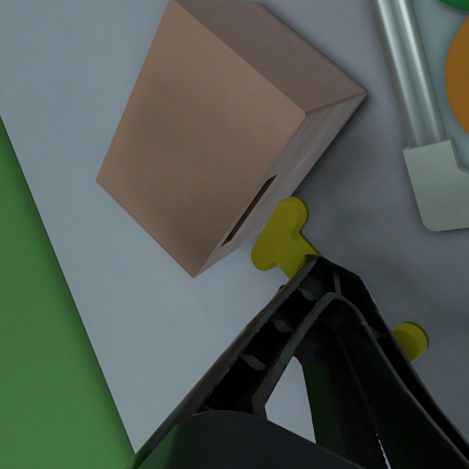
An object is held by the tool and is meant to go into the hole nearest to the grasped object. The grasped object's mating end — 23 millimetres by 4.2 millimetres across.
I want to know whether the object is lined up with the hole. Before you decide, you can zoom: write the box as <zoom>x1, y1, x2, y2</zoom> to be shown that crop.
<zoom>160, 140, 300, 280</zoom>
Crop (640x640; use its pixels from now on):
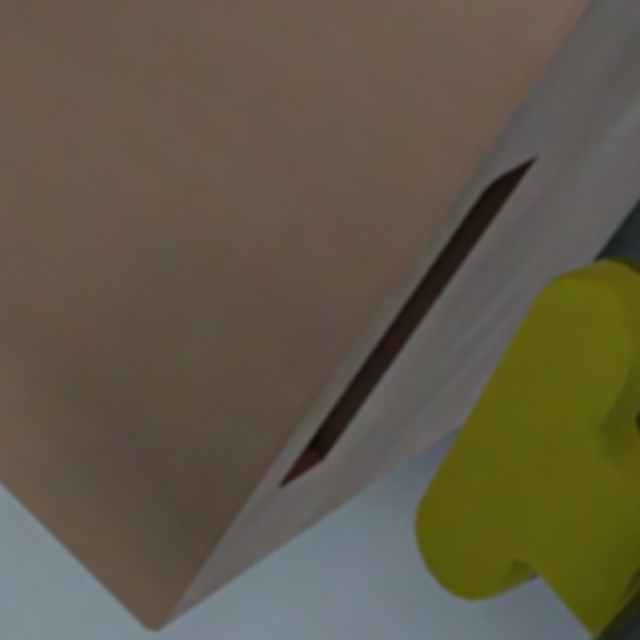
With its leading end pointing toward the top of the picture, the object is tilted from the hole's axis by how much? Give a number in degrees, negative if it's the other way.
5
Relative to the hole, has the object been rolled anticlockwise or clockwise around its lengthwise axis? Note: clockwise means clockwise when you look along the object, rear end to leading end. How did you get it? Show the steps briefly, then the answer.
Across its leading end, its midline runs from (418, 509) to (580, 246)
Matched to the hole, that would run from (403, 516) to (596, 241)
So it's rolled about 7° anticlockwise
Answer: anticlockwise
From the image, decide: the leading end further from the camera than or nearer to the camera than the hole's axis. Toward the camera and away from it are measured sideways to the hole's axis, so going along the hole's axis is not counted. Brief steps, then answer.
Leading end at (494, 386), hole at (400, 331)
Gap along the axis ≈ 5.4 mm
Pushed straight in, it lands at (421, 317)
Its miss has a component of 6.0 px further from the camera
Scale that way ≈ 3.77 px/mm
Offset = 6.0 / 3.77 = 1.6 mm
Answer: further
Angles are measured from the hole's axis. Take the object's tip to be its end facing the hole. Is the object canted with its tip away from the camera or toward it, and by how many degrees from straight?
Tip away from the camera, 10°
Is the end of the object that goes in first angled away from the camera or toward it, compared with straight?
away
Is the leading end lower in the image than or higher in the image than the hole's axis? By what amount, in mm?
1.3 mm higher
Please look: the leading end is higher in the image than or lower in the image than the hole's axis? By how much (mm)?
1.3 mm higher
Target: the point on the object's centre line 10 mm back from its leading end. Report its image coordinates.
(615, 522)
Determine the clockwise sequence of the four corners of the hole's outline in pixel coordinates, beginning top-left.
(489, 180), (539, 154), (323, 460), (272, 493)
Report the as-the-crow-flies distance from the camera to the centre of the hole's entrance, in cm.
12.1 cm
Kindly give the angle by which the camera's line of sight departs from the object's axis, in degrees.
71
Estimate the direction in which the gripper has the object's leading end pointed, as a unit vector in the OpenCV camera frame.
[-0.60, -0.71, 0.36]
